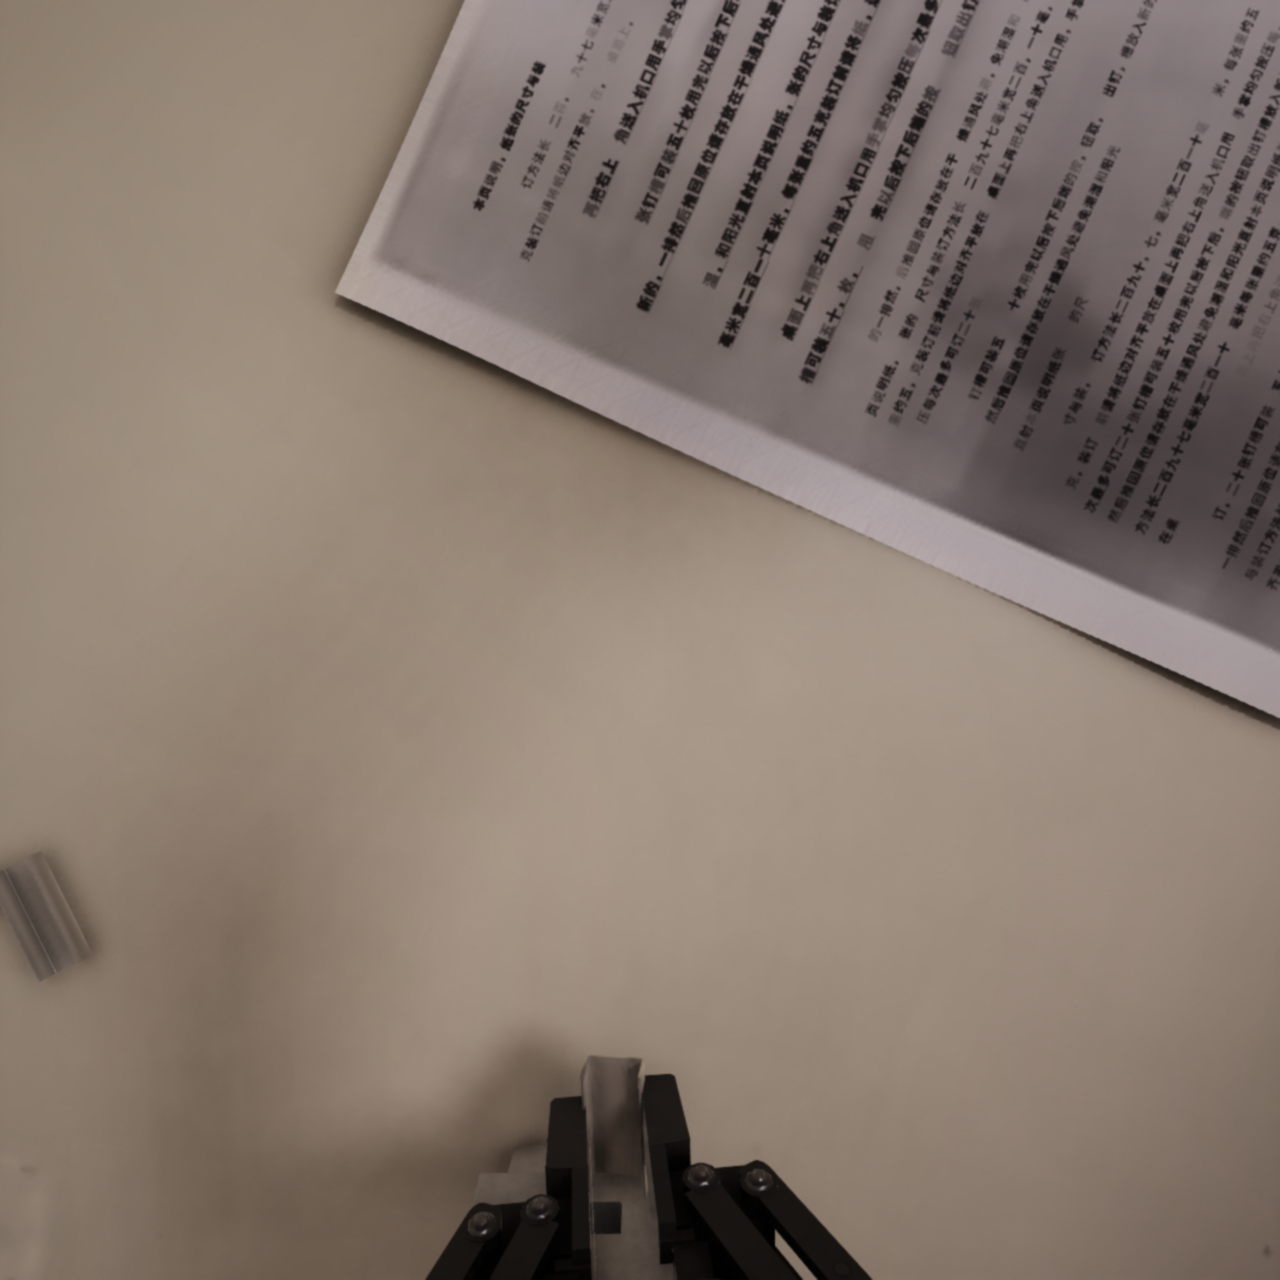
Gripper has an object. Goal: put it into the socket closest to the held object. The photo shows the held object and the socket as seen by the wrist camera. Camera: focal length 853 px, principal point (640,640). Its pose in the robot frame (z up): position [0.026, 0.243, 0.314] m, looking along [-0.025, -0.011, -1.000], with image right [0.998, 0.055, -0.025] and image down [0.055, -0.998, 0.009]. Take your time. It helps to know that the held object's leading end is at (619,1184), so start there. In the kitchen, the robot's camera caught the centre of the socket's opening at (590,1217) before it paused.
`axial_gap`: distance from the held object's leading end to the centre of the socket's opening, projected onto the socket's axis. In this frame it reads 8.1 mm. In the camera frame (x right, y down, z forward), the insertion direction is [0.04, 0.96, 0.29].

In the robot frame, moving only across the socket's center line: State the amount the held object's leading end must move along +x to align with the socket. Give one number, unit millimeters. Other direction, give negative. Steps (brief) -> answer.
Move right ≈ -6.7 mm, along [0.99, 0.13, -0.11]
Move farther from the camera ≈ -0.1 mm, along [-0.14, 0.27, -0.95]
x: -6.7 × 0.99 + -0.1 × -0.14 = -6.6 mm
Final answer: -6.6
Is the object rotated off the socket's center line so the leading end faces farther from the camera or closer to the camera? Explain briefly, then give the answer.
Leading end at (619,1184)
20 mm back along its center line: (614,1099)
If it were straight, that would be at (614,1109)
The difference has a component of 10.7 px farther from the camera
At about 3.89 px/mm, that's 10.7 / 3.89 = 2.8 mm
Its back end leans asin(2.8 / 20) = 8° that way, so its leading end points closer to the camera
Final answer: closer
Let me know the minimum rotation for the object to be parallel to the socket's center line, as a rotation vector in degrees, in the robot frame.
[8, 1, 0]
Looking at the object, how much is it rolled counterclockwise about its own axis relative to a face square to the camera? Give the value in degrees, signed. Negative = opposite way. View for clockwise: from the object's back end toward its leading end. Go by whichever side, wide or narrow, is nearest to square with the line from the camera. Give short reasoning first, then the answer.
Across its leading end, its midline runs from (590,1182) to (648,1186)
Square to the camera, that would run from (590,1187) to (648,1181)
So it's rolled about 12° clockwise
Final answer: -12
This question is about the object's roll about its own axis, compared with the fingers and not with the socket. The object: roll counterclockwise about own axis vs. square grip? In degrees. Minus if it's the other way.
-13
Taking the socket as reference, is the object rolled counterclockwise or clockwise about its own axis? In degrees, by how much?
clockwise, 7°
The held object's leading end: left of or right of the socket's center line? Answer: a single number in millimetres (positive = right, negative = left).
6.7
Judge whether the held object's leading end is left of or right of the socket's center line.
right
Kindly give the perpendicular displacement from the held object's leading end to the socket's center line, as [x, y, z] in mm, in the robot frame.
[-6.5, -0.9, 0.8]
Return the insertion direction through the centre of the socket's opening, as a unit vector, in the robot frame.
[0.09, -0.96, -0.28]
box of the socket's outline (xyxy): [557, 1201, 622, 1234]
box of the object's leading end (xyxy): [587, 1170, 650, 1198]
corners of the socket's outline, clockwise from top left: (561,1202), (622,1201), (620,1233), (557,1234)
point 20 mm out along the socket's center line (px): (584,1144)
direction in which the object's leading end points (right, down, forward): [0.05, 0.99, 0.15]
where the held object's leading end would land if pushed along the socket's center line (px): (621,1213)
